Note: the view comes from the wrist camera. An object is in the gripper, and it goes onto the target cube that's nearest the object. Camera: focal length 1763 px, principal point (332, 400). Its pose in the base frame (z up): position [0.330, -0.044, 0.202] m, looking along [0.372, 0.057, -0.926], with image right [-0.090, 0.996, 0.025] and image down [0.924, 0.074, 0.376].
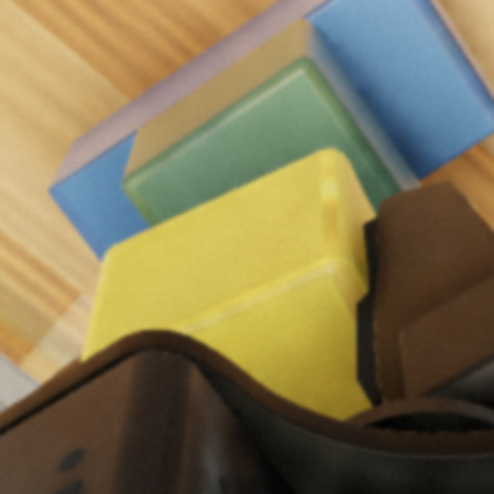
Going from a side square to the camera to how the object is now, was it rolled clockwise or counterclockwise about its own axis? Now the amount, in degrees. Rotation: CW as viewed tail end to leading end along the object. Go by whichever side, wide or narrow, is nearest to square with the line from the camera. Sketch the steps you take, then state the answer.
Across its leading end, its midline runs from (161, 357) to (398, 253)
Square to the camera, that would run from (145, 303) to (410, 309)
So it's rolled about 28° counterclockwise
Answer: counterclockwise, 28°

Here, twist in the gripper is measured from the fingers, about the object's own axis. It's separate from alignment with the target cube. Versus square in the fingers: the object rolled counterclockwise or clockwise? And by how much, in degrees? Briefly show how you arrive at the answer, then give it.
Across its leading end, its midline runs from (161, 357) to (398, 253)
Square in the fingers, that would run from (170, 370) to (390, 239)
So it's rolled about 7° clockwise
Answer: clockwise, 7°

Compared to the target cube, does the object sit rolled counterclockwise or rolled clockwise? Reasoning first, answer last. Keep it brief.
Across its leading end, its midline runs from (161, 357) to (398, 253)
Matched to the target cube, that would run from (172, 372) to (389, 237)
So it's rolled about 8° clockwise
Answer: clockwise

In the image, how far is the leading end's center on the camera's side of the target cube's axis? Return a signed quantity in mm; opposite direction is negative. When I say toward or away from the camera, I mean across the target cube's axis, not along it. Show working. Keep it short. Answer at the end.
Leading end at (278, 306), target cube at (280, 218)
Gap along the axis ≈ 27.3 mm
Pushed straight on, it lands at (279, 236)
Its miss has a component of 17.6 px away from the camera
Scale that way ≈ 7.6 px/mm
Offset = 17.6 / 7.6 = 2.3 mm
Answer: -2.3

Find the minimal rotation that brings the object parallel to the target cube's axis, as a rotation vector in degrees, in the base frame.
[0, -8, 0]

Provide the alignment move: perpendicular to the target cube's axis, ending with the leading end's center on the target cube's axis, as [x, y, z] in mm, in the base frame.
[-2.3, 0.0, 0.0]

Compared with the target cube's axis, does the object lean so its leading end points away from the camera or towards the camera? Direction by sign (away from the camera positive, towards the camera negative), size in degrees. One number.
-8

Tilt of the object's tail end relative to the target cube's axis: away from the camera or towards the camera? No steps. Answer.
away
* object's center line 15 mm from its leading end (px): (277, 370)
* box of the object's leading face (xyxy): [96, 137, 453, 458]
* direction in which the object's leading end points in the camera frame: [-0.02, -0.50, 0.87]
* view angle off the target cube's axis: 16°
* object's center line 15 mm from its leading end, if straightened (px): (277, 353)
